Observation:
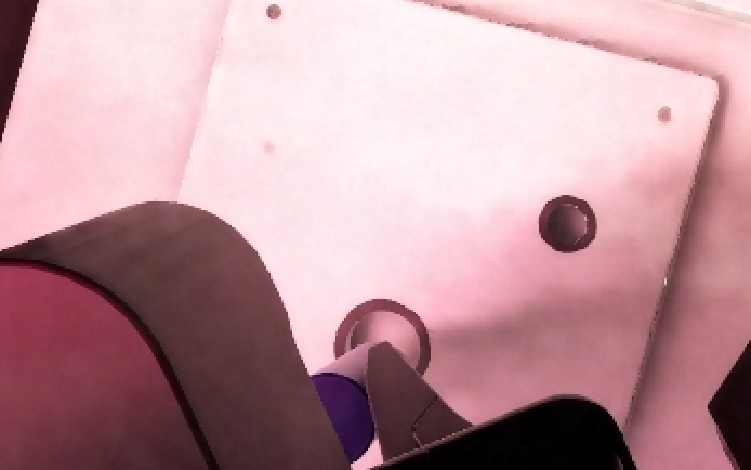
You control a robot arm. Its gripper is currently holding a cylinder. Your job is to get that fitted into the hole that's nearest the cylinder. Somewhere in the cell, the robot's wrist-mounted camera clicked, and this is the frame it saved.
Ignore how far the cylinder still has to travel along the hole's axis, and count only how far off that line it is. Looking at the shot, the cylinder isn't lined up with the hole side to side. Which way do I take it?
Left

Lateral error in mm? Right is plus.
1 mm

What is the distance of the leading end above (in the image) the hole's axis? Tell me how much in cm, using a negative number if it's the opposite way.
-0.5

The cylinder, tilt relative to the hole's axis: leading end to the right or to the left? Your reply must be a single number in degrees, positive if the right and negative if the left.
1
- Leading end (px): [376, 379]
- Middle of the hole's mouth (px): [382, 348]
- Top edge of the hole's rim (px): [382, 310]
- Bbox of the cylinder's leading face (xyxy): [339, 341, 414, 418]
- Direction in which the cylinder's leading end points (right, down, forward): [0.12, 0.00, 0.99]
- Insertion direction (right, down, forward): [0.10, 0.00, 0.99]
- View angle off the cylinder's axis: 12 degrees

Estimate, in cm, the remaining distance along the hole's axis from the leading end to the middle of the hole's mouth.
Can't tell exactly when looking along the axis: probably 0.7 to 3.3 cm. A side view would settle it.
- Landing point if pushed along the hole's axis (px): [388, 369]
